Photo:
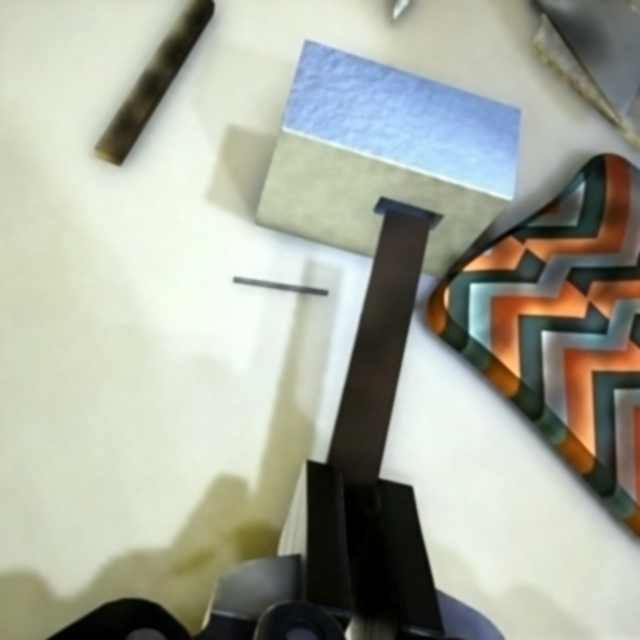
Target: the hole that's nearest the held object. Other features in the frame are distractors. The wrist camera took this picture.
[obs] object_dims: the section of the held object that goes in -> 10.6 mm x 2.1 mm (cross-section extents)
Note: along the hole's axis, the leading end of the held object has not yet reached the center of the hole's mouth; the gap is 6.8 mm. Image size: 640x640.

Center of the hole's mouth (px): x=407, y=213
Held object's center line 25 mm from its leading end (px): x=386, y=318
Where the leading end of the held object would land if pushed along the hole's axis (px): x=412, y=189
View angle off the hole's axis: 56.3°
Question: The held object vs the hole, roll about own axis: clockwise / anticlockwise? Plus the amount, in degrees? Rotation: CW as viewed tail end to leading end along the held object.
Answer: 1.0° anticlockwise
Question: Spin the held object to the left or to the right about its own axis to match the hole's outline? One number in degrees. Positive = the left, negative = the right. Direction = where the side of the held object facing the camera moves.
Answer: -1.0
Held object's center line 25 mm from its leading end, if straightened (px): x=391, y=314
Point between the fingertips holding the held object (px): x=344, y=513
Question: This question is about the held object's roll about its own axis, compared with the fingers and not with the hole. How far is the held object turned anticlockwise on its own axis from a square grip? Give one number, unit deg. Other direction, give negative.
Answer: 0.0
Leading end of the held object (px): x=408, y=214
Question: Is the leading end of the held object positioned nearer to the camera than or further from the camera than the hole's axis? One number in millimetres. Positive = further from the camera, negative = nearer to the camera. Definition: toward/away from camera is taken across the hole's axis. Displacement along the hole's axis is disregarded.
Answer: -10.0
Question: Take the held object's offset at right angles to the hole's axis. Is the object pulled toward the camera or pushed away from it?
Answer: pulled
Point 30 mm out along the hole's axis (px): x=388, y=325
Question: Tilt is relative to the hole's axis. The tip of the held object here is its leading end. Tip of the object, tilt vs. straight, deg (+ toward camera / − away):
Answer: 6.1°
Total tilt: 6.5°
